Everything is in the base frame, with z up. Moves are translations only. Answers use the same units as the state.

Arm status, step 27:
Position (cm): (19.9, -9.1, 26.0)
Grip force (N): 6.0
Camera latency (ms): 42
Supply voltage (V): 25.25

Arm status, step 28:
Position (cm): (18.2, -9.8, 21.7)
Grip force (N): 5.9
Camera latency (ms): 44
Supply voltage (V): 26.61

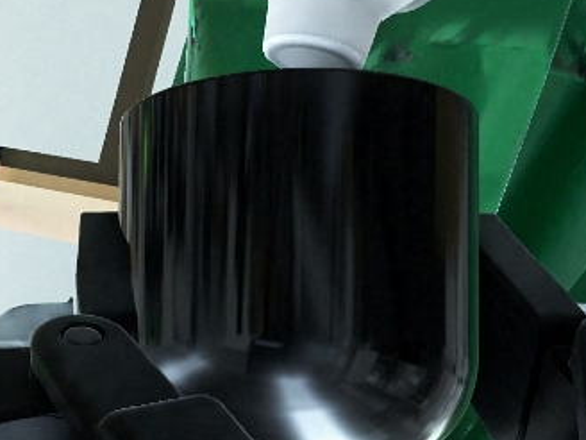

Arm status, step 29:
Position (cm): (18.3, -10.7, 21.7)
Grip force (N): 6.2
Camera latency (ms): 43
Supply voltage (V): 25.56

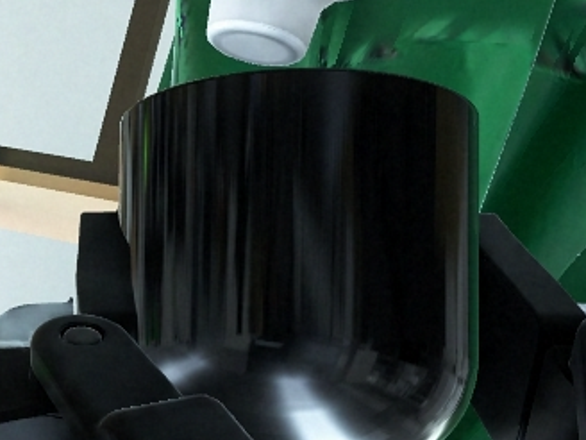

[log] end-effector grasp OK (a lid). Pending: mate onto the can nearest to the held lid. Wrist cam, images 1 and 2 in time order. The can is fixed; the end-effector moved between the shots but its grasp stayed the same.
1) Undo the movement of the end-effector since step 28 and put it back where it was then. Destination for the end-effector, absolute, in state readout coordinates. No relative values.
(18.2, -9.8, 21.7)

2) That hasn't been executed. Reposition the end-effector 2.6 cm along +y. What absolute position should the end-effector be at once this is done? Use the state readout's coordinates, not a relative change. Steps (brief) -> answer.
Now at (18.3, -10.7, 21.7)
Move by (0.0, 2.6, 0.0)
x: 18.3 + 0.0 = 18.3
y: -10.7 + 2.6 = -8.1
z: 21.7 + 0.0 = 21.7
Final answer: (18.3, -8.1, 21.7)

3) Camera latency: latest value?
43 ms
